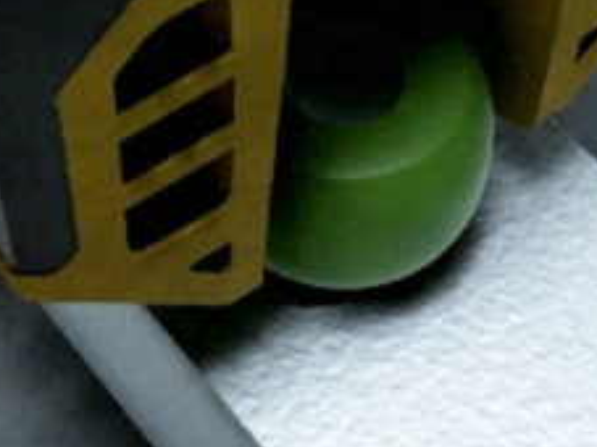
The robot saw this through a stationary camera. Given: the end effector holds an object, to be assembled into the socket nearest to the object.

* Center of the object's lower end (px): (338, 185)
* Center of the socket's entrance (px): (304, 175)
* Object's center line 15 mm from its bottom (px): (342, 102)
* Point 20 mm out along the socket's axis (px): (305, 62)
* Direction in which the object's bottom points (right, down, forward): [0.12, 0.61, 0.78]

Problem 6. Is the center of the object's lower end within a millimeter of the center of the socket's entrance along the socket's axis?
No
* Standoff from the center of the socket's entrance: 4.8 mm
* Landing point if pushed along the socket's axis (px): (337, 210)
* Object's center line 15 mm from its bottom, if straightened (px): (341, 99)

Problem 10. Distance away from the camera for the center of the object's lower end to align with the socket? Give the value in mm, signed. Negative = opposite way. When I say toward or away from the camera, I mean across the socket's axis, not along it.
4.1

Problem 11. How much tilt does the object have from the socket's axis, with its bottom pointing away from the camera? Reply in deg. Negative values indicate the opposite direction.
1
